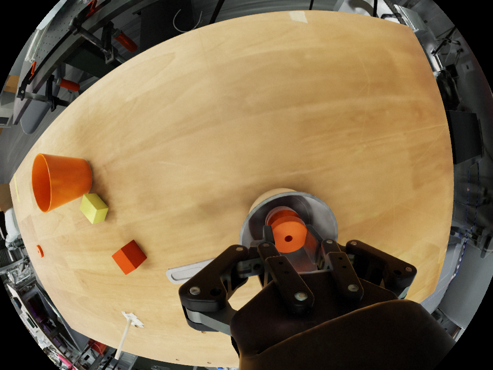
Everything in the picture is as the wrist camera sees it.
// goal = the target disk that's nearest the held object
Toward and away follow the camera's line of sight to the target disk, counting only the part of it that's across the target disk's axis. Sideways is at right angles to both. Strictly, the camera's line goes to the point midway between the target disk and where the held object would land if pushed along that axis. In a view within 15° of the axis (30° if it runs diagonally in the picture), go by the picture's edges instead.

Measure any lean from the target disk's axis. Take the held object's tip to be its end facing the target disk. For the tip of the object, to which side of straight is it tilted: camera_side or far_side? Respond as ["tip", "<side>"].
["tip", "camera_side"]

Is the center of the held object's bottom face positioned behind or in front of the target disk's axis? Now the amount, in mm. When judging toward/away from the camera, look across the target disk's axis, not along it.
0.2 mm in front
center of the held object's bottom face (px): (287, 232)
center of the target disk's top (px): (285, 227)
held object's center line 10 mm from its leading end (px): (289, 238)
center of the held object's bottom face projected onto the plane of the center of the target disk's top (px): (285, 227)
